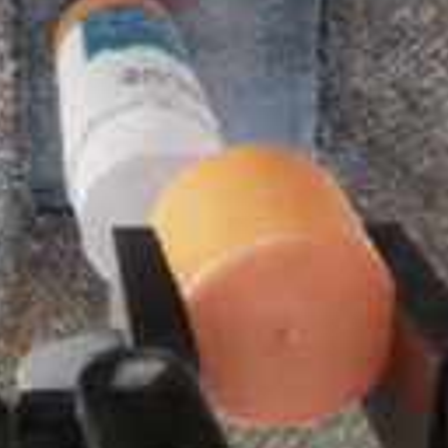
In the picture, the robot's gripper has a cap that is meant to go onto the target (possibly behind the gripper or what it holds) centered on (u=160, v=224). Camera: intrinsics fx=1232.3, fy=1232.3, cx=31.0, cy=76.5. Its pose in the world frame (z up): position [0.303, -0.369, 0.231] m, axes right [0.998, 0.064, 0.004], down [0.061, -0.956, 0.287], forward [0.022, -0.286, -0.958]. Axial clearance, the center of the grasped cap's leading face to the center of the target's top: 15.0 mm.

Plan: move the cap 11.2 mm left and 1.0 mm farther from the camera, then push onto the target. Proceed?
No. Tilt the cap's back end 4.2 degrees closer to the camera, pivoting on its leading end. Then make that move, and push it straight on.

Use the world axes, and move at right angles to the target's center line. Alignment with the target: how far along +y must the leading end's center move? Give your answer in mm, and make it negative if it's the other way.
-5.3

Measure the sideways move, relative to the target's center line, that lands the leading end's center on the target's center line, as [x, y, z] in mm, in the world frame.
[-9.9, -5.3, 0.0]

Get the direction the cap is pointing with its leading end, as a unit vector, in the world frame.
[-0.03, 0.07, -1.00]

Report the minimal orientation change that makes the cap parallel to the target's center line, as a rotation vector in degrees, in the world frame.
[-4, -2, 0]

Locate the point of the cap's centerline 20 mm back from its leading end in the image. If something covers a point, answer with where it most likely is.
(280, 315)

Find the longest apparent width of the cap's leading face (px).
206 px

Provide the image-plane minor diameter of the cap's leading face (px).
179 px

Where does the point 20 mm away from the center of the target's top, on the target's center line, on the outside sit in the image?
(176, 284)

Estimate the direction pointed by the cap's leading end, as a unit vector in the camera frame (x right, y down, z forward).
[-0.03, -0.35, 0.94]

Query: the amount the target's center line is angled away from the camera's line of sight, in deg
24.2 degrees

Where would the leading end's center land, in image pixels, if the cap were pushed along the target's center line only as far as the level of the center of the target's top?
(231, 194)

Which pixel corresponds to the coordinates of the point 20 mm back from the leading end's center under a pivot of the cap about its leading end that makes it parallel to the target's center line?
(277, 305)
